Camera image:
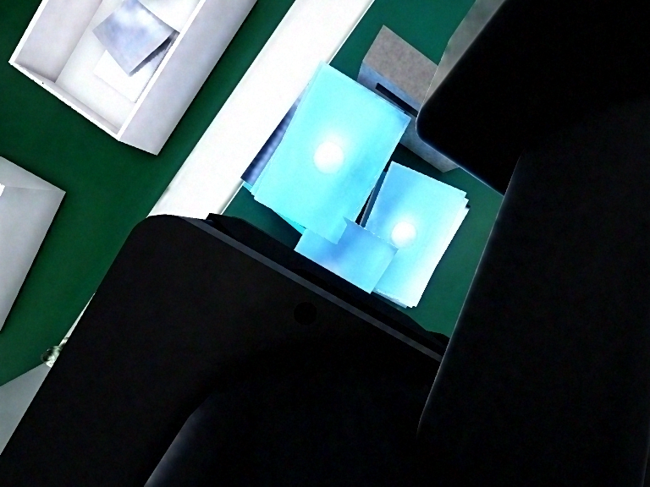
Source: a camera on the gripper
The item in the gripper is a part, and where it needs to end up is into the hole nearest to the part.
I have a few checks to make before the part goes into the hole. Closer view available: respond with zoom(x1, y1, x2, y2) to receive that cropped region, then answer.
zoom(210, 40, 520, 350)
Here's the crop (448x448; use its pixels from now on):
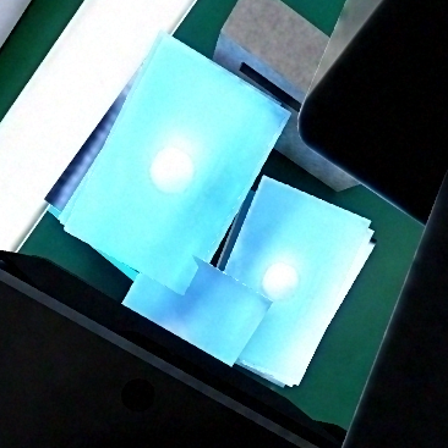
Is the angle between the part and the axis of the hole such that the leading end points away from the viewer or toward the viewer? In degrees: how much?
toward, 2 deg
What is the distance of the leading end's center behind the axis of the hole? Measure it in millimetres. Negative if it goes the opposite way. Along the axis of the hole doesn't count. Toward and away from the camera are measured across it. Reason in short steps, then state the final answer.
Leading end at (218,268), hole at (302,109)
Gap along the axis ≈ 72.8 mm
Pushed straight in, it lands at (312,118)
Its miss has a component of 2.7 px away from the viewer
Scale that way ≈ 1.61 px/mm
Offset = 2.7 / 1.61 = 1.7 mm
Answer: 1.7
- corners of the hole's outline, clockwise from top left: (242,61), (365,149), (356,154), (238,69)
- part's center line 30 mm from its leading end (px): (182,326)
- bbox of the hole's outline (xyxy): [238, 61, 365, 154]
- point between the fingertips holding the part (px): (147,383)
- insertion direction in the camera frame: [0.52, -0.85, -0.09]
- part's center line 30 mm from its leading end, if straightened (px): (181,326)
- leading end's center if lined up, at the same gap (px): (206,261)
